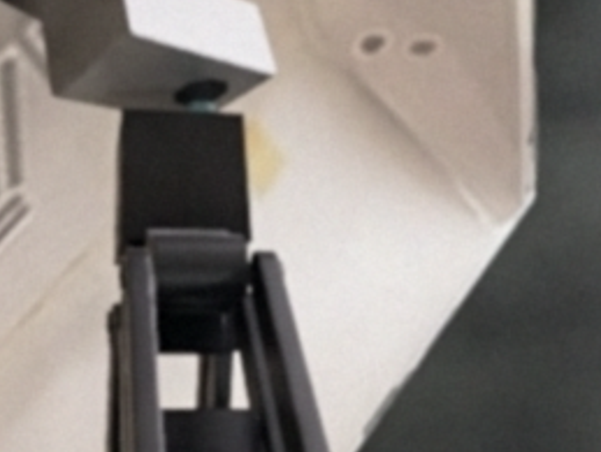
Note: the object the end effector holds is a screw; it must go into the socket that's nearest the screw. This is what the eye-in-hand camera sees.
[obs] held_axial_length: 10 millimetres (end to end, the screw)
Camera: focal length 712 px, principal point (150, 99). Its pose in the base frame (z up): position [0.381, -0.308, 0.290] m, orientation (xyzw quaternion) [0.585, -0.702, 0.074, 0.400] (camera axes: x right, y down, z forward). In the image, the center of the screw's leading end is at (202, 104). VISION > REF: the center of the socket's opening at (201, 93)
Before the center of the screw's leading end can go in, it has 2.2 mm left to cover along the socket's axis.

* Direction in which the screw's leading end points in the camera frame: [0.09, -0.93, 0.37]
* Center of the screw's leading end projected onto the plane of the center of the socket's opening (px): (199, 92)
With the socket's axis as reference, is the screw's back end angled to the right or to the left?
Left
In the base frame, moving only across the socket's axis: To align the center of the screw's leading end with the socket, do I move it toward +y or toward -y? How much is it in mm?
-y, 0.4 mm
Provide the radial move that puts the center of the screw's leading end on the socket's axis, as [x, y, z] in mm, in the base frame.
[-0.2, -0.4, 0.0]
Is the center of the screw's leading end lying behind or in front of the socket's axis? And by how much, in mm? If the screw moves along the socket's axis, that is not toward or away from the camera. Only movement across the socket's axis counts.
In front, 0.4 mm
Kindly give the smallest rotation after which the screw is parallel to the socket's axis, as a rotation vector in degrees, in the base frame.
[12, 10, 4]
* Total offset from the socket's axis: 0.4 mm
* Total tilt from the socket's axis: 16°
